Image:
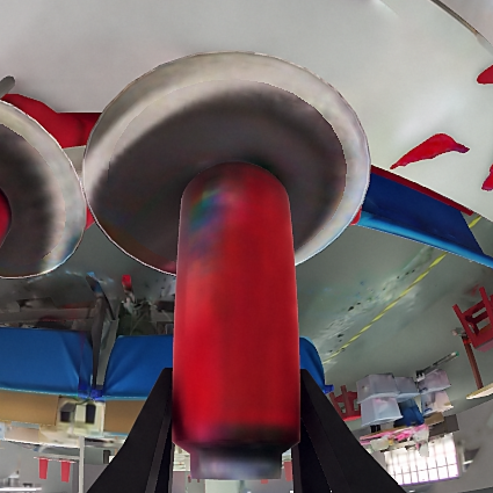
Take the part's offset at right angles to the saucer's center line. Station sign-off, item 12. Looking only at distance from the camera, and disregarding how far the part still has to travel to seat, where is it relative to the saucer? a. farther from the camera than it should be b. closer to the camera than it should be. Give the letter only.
a
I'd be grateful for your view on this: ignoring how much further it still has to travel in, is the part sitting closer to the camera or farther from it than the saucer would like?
farther
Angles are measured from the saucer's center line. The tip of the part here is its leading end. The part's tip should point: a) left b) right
a
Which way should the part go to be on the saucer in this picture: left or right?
left
